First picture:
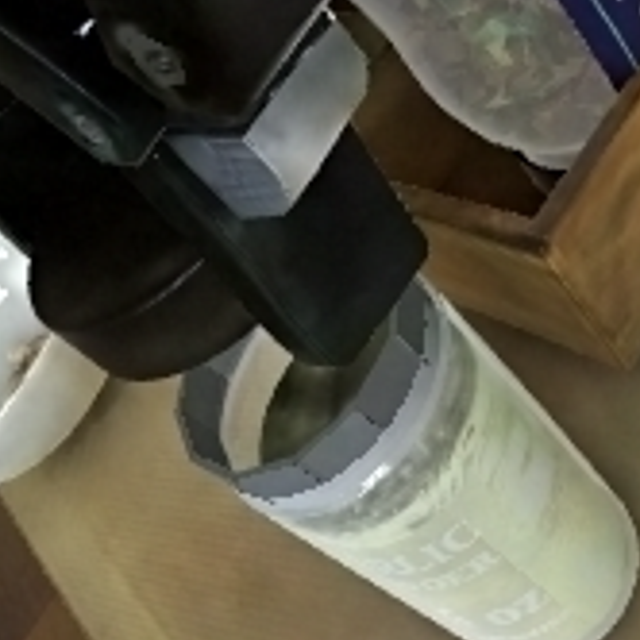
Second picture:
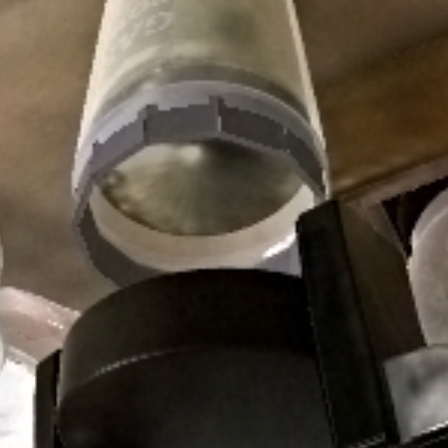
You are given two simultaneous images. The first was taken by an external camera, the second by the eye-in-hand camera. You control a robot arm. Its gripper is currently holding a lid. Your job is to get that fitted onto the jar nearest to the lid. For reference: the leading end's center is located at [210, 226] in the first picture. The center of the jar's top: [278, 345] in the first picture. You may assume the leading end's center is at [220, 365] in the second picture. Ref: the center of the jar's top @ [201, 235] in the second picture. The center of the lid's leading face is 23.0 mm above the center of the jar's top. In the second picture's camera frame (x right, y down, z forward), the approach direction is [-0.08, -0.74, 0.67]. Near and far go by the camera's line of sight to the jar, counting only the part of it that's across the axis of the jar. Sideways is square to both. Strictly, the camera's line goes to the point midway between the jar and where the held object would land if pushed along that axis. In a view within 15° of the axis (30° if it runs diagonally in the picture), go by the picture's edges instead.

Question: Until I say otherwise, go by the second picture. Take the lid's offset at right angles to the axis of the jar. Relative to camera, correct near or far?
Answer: Near
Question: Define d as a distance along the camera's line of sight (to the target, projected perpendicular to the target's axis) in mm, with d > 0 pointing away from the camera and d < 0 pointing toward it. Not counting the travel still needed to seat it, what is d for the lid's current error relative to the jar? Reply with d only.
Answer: 7.2
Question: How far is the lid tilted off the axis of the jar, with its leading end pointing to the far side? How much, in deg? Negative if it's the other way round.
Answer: -3
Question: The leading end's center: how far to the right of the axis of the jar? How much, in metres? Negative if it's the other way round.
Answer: 0.0024
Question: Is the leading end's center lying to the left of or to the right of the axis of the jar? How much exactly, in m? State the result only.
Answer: right, 0.0024 m
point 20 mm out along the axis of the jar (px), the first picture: [191, 278]
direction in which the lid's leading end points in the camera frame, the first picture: [0.58, 0.45, 0.68]
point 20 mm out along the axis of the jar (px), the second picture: [204, 324]
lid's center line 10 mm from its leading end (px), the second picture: [222, 419]
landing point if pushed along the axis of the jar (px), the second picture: [216, 262]
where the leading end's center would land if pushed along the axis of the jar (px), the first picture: [309, 308]
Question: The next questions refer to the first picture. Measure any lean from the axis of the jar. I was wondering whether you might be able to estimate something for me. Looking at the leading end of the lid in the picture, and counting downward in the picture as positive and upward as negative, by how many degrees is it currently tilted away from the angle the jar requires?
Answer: +3°
